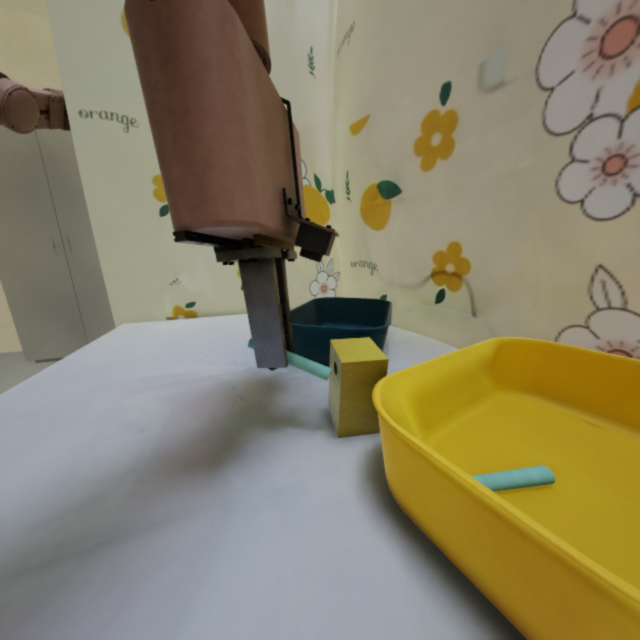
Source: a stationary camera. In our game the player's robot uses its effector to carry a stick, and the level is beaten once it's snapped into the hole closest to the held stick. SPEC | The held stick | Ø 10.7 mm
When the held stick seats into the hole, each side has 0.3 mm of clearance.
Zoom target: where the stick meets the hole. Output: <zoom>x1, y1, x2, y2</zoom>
<zoom>260, 330, 360, 430</zoom>
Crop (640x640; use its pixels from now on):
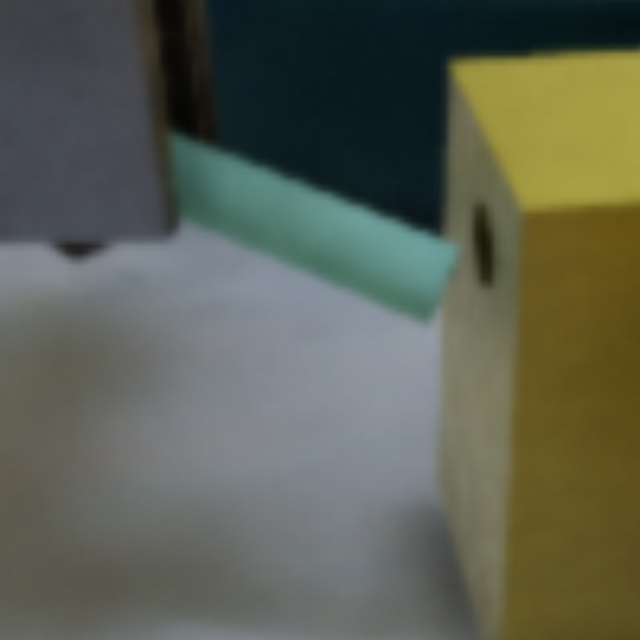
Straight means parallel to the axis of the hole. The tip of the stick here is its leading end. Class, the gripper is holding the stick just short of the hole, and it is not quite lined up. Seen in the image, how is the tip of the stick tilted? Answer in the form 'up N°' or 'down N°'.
down 27°
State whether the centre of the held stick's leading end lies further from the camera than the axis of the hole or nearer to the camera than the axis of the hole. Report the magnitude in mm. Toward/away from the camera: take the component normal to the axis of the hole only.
Can't tell exactly from this view: probably between 13.0 mm nearer and 4.0 mm further. A closer look or another angle would help.
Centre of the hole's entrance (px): [483, 245]
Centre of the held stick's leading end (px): [445, 286]
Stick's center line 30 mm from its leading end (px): [232, 198]
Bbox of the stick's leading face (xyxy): [430, 247, 460, 326]
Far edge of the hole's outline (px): [474, 246]
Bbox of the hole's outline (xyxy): [473, 201, 493, 289]
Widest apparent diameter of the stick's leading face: 84 px
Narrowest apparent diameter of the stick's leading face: 2 px
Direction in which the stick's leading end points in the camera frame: [0.93, 0.36, -0.10]
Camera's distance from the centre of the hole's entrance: 21.3 cm
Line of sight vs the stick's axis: 89 degrees
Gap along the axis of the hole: 5.8 mm
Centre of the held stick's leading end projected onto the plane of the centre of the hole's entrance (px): [489, 282]
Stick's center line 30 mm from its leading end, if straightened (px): [212, 305]
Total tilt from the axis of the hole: 28 degrees
